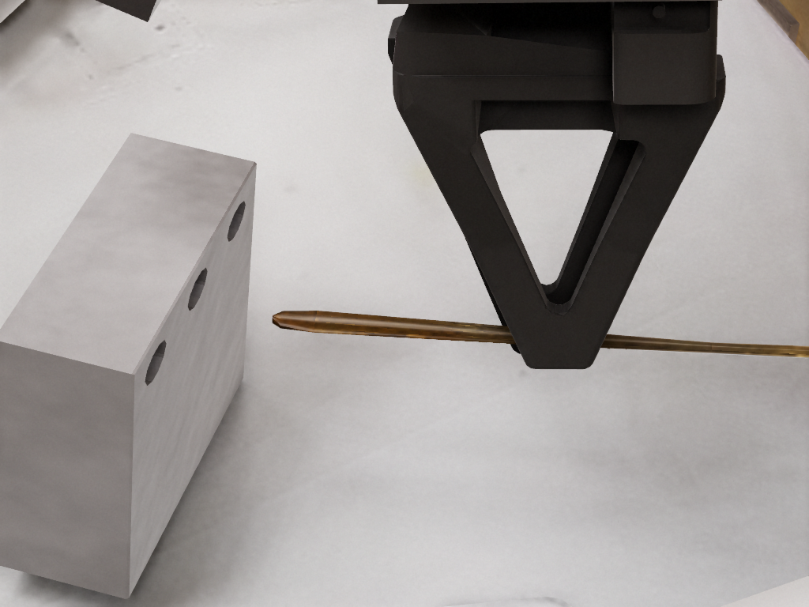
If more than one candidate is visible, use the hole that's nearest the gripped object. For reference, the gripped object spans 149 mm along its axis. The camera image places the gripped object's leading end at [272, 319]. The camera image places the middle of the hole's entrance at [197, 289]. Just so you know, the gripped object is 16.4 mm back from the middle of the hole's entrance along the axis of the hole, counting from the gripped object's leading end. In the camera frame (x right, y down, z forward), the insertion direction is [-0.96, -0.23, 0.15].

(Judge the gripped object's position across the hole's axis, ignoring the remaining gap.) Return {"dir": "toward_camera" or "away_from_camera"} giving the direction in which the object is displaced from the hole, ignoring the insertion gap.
{"dir": "away_from_camera"}
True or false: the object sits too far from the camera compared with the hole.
True
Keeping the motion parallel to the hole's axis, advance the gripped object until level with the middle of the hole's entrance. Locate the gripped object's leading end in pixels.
[203, 302]
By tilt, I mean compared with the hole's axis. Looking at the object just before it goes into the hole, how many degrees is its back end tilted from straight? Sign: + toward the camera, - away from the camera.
-6.1°
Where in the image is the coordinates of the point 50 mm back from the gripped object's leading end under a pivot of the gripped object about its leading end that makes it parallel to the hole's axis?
[487, 371]
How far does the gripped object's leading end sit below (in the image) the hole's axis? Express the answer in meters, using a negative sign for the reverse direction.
0.002
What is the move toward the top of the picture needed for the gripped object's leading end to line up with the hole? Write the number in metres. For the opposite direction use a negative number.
0.002
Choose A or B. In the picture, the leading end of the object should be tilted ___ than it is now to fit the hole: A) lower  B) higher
B
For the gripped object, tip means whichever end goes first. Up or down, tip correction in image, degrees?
Up 10.1°
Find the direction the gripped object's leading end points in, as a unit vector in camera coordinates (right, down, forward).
[-1.00, -0.06, 0.04]
